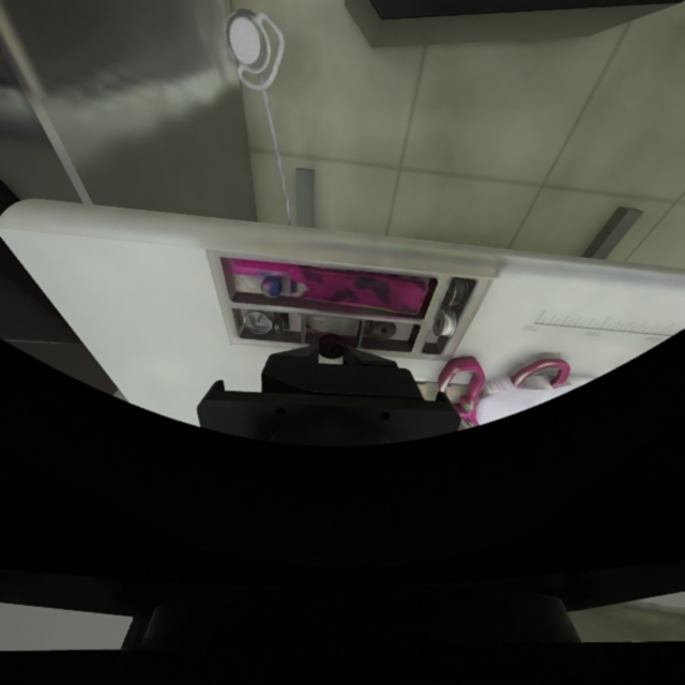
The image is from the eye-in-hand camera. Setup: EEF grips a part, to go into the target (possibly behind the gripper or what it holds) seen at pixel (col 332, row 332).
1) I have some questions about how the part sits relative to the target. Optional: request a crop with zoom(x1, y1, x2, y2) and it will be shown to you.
zoom(280, 280, 390, 390)
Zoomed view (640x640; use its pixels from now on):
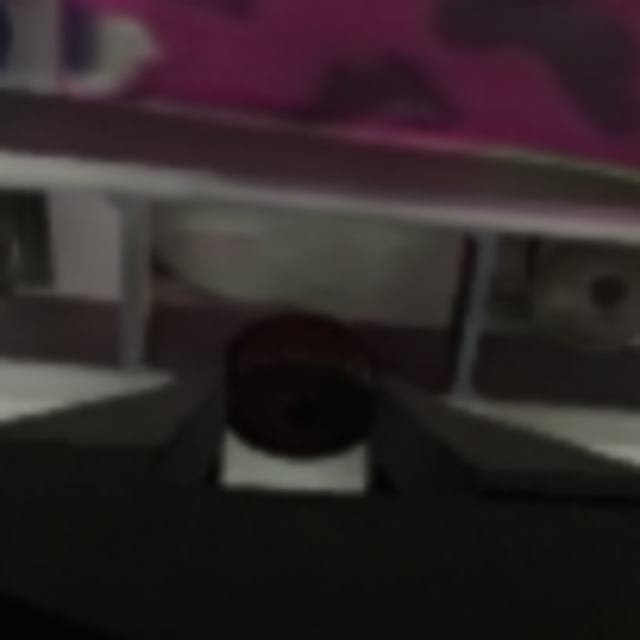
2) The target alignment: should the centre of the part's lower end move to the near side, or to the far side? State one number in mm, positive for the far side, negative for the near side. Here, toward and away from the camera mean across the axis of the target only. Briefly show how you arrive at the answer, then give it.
Leading end at x=302, y=365, target at x=302, y=303
Gap along the axis ≈ 3.6 mm
Pushed straight in, it lands at x=303, y=347
Its miss has a component of 44.2 px to the far side
Scale that way ≈ 5.72 px/mm
Offset = 44.2 / 5.72 = 7.7 mm
Answer: -7.7
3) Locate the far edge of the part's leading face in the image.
x=299, y=415
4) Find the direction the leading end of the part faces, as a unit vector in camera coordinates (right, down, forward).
[0.01, -0.73, 0.68]
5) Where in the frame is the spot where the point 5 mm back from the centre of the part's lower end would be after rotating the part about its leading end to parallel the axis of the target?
x=301, y=390
